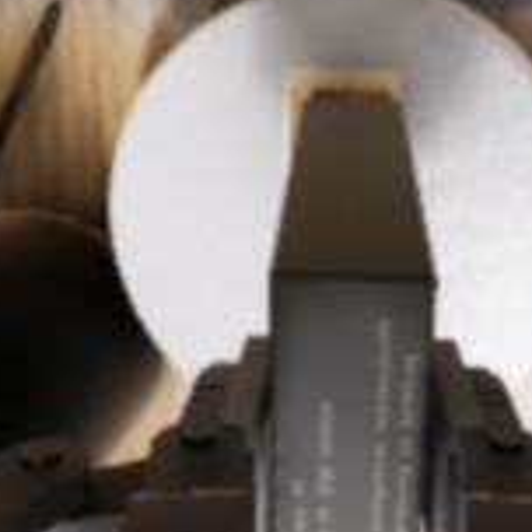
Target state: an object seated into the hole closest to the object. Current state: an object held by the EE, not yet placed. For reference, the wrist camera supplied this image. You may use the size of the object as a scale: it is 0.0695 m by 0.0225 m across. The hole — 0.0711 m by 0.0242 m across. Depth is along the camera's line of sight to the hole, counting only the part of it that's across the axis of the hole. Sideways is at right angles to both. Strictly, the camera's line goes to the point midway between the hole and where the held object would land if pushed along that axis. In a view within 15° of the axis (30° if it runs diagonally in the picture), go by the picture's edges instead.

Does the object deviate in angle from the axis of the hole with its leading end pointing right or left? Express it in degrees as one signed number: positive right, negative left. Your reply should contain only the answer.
-10.7
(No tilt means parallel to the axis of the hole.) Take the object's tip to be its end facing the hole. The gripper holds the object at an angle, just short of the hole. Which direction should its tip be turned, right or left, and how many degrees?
Right, 10.7 degrees
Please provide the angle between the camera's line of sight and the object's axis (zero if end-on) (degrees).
23.4
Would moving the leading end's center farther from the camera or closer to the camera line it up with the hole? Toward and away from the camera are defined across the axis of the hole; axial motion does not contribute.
Farther
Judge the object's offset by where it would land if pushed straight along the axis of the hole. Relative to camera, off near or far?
Near
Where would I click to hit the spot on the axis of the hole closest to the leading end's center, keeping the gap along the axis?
(335, 240)
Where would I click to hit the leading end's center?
(348, 240)
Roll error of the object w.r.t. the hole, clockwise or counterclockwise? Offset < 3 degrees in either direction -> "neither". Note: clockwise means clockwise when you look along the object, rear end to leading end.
neither
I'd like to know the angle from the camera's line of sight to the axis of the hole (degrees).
20.3
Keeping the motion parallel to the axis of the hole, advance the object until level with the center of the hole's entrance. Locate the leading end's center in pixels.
(351, 234)
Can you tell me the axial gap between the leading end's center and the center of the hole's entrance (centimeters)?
0.5
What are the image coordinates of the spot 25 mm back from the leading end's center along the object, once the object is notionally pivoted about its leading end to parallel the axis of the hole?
(328, 276)
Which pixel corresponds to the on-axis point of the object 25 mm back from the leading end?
(347, 287)
